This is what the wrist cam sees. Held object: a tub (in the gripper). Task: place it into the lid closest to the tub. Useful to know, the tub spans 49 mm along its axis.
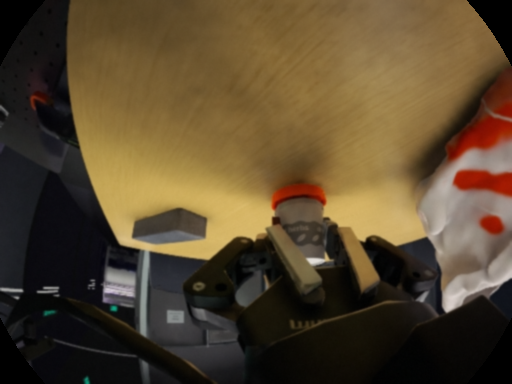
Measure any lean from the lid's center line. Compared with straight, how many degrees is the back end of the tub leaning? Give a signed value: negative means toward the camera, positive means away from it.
-7°
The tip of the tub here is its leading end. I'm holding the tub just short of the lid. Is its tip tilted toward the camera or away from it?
Away from the camera.
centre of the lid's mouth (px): (299, 205)
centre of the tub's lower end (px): (299, 210)
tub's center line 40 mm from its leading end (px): (302, 252)
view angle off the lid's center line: 69°
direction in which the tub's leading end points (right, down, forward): [0.02, -0.84, 0.54]
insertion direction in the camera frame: [0.00, -0.90, 0.44]
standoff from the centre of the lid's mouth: 4.3 mm
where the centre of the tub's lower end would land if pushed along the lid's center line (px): (298, 205)
